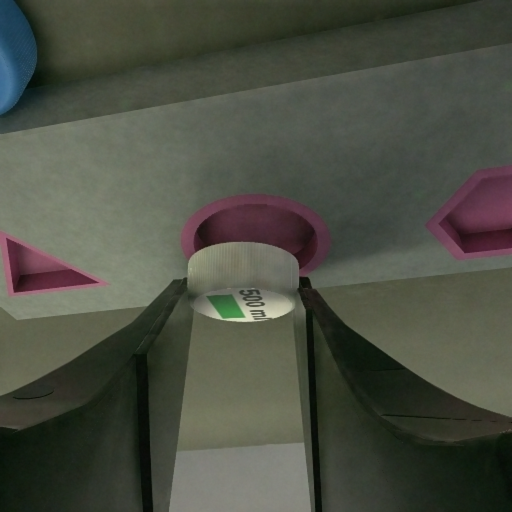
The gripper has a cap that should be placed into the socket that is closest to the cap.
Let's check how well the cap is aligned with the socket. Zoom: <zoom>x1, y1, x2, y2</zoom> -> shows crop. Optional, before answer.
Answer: <zoom>130, 0, 420, 290</zoom>
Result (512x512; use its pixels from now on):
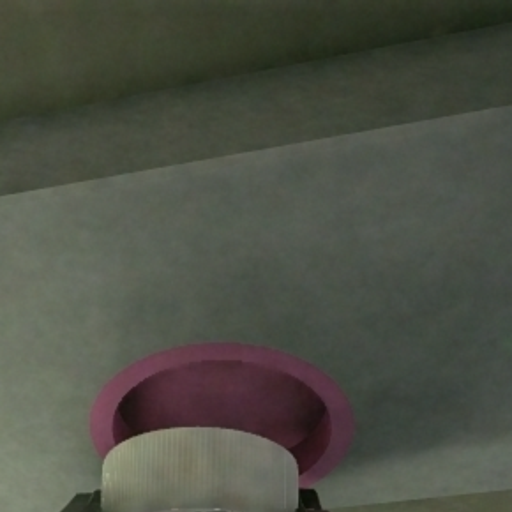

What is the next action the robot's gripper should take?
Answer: Tilt the cap's rear end 11° towards the camera, pivoting on its leading end. Shift the cap 4 mm right and 2 mm towards the camera. Then guide it straight in.

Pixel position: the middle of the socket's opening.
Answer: (221, 434)

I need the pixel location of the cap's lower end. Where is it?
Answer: (200, 471)

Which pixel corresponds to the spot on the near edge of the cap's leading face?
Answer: (200, 426)

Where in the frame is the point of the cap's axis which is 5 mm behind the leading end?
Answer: (200, 498)

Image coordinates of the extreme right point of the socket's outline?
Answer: (331, 436)

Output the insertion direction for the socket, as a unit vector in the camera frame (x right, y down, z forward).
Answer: [0.00, -0.80, 0.60]

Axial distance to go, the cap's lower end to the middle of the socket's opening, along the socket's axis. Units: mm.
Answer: 6 mm

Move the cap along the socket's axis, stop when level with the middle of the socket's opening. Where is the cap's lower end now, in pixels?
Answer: (201, 442)

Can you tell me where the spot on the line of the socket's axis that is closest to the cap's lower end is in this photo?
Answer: (221, 463)
